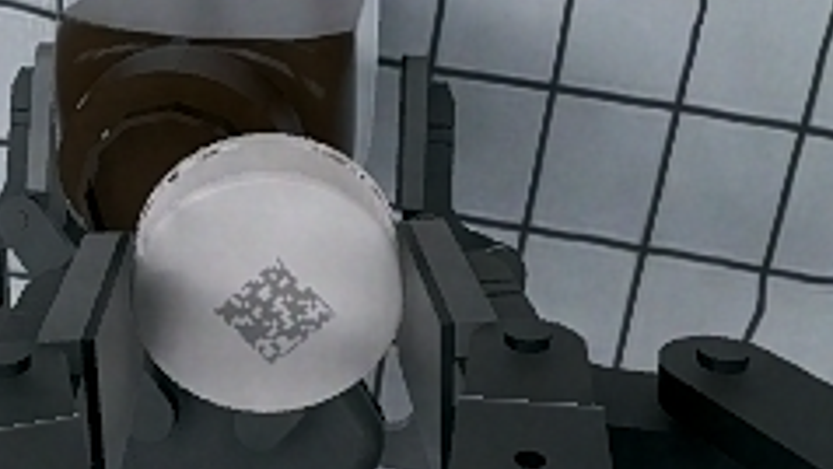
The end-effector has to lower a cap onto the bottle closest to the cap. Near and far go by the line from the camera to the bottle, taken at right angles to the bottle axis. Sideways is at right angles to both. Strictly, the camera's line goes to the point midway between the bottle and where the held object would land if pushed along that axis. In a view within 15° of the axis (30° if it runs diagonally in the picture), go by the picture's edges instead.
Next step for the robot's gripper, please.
Tilt the cap's back end 9.1° to the left, pivoting on its leading end. Shift the cap 17 mm to the left and 10 mm away from the viewer. Then slide it straight on.
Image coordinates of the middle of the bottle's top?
(171, 203)
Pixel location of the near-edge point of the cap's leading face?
(319, 141)
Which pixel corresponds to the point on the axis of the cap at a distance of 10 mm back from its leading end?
(268, 289)
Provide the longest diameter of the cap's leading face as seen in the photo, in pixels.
263
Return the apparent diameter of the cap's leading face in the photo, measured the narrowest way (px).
231
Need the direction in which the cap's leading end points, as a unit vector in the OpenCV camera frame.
[-0.04, -0.35, 0.94]
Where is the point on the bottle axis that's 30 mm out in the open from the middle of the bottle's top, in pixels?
(126, 283)
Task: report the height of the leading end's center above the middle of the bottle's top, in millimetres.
24
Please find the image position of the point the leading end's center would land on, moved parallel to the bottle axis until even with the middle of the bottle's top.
(285, 193)
